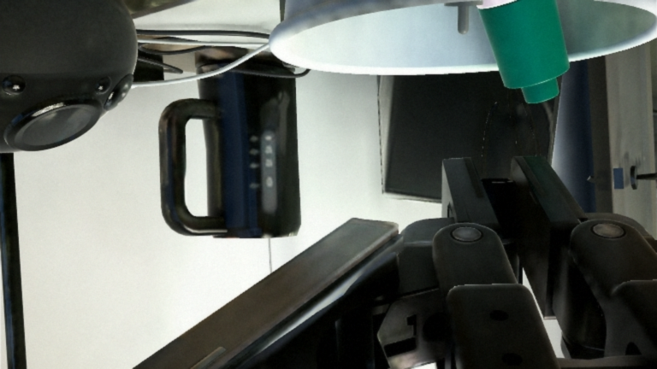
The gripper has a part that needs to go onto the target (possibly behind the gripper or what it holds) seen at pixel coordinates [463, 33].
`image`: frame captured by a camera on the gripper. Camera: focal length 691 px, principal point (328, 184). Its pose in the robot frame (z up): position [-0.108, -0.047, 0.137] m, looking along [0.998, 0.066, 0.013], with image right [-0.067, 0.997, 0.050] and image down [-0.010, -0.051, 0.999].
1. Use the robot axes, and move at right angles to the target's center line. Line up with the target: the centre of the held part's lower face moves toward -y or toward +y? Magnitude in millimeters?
4.7 mm -y

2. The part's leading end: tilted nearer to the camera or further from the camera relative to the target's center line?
Nearer

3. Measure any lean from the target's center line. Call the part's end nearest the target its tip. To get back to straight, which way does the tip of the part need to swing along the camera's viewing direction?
Away from the camera

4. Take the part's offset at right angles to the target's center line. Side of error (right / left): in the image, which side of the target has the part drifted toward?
Right

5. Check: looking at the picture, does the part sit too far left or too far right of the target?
Too far right

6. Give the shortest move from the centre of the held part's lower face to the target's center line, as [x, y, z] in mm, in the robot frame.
[1.2, -4.7, 0.0]

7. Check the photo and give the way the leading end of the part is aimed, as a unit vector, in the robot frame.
[-0.08, 0.00, -1.00]

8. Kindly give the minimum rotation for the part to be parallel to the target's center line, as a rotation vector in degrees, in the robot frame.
[0, -5, 0]
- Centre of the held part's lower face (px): (491, 180)
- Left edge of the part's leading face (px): (464, 180)
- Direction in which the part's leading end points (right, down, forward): [-0.04, -0.99, -0.09]
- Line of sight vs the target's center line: 79.2°
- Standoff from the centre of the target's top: 34.9 mm
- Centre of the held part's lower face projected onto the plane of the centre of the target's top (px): (484, 32)
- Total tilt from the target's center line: 4.6°
